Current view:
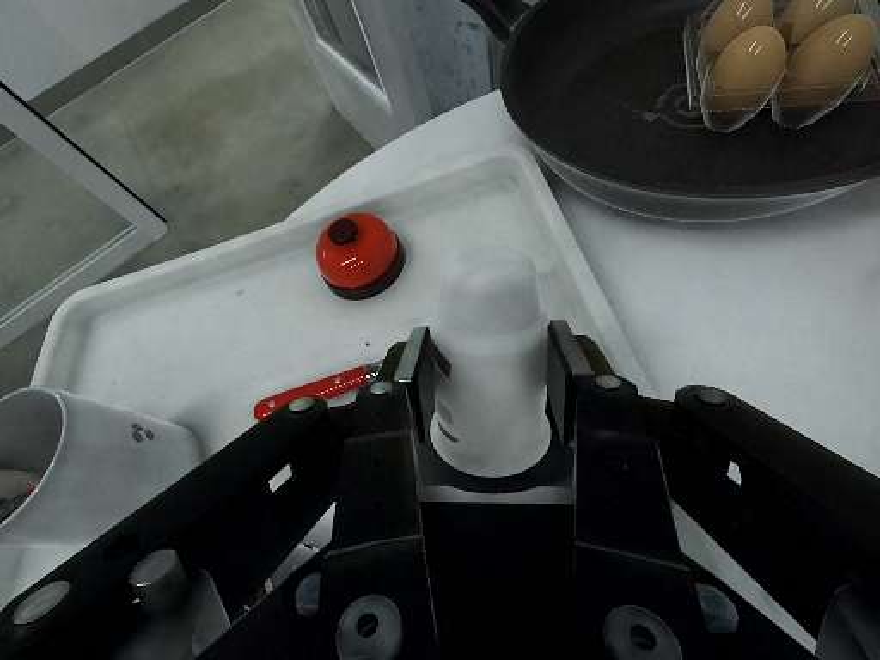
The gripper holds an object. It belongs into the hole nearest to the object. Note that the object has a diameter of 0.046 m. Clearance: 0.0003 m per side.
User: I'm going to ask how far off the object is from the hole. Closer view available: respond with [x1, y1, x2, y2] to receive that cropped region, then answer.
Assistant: [250, 170, 710, 630]
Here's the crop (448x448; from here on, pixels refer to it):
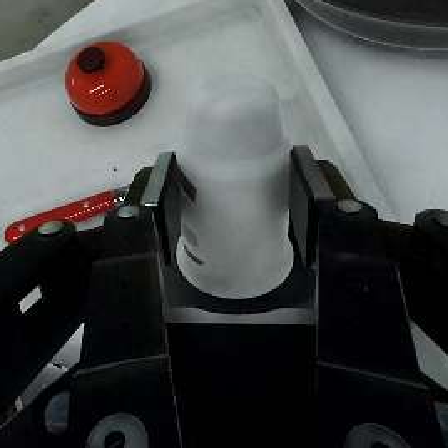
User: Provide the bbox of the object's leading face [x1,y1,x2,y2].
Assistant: [176, 214, 292, 298]
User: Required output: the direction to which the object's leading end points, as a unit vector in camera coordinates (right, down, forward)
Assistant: [0.07, 0.86, 0.51]
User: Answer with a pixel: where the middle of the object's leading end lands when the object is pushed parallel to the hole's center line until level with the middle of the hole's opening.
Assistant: (233, 268)
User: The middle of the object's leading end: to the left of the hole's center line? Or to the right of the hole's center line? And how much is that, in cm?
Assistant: 1.66 cm left
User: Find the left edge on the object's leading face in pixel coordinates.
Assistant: (177, 245)
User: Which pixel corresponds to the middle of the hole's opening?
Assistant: (274, 253)
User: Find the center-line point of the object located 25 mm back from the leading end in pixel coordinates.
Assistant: (233, 201)
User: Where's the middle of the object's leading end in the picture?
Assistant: (233, 251)
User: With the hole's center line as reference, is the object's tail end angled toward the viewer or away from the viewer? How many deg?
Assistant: 11° away
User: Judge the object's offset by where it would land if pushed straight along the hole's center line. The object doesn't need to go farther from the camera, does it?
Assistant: Yes, it does.
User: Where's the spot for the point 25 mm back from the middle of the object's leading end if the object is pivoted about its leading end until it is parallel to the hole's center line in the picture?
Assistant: (234, 210)
